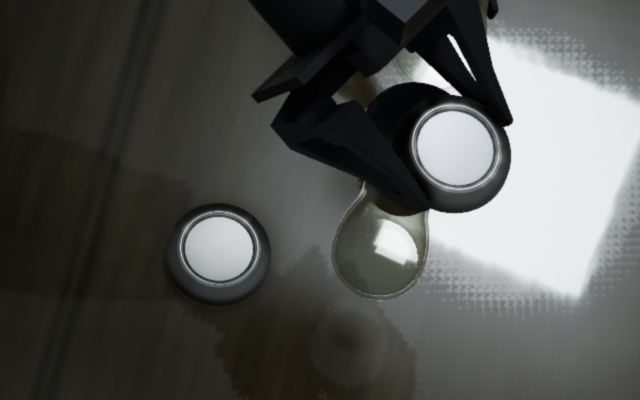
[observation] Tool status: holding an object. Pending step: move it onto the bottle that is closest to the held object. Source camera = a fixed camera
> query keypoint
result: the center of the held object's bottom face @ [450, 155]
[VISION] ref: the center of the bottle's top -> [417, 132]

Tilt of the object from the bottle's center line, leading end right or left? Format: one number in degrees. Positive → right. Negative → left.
-7
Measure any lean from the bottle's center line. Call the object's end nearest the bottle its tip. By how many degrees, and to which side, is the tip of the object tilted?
7° to the left
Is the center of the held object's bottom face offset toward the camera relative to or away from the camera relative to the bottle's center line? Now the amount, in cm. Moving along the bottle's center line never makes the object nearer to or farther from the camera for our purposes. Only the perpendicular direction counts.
toward, 0.9 cm
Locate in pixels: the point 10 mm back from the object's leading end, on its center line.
[454, 149]
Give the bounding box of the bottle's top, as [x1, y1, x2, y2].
[361, 82, 472, 184]
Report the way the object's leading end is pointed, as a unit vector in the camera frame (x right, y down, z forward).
[-0.18, 0.29, 0.94]
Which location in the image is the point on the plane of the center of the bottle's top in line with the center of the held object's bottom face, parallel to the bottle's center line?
[448, 159]
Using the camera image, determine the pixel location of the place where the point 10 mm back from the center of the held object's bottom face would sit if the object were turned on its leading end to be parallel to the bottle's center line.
[452, 148]
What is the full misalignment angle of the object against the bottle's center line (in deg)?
7°
